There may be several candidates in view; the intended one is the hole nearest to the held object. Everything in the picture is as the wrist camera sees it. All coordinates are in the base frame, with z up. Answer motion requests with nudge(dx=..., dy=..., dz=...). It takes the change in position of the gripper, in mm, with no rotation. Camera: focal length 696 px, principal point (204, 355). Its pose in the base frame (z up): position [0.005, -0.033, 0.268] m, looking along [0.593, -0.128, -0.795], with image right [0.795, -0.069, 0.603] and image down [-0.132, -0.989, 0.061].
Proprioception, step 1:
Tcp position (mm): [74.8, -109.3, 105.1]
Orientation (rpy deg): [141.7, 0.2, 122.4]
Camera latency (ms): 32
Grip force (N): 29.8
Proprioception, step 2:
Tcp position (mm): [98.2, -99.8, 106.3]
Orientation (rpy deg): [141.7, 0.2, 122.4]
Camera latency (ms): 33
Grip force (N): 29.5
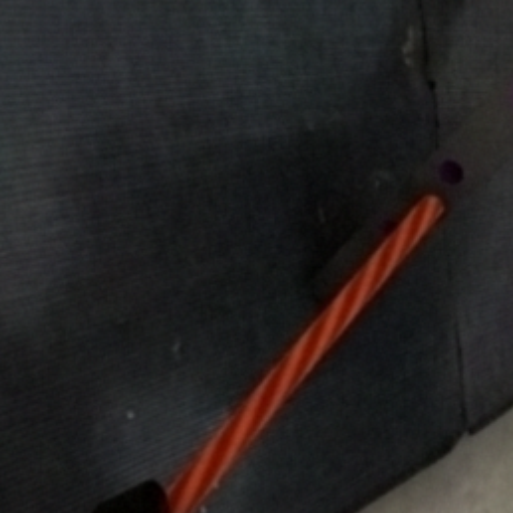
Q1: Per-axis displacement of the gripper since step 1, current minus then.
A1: [23.4, 9.5, 1.2]
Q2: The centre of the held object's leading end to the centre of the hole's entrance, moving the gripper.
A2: nudge(dx=10.7, dy=12.2, dz=0.8)
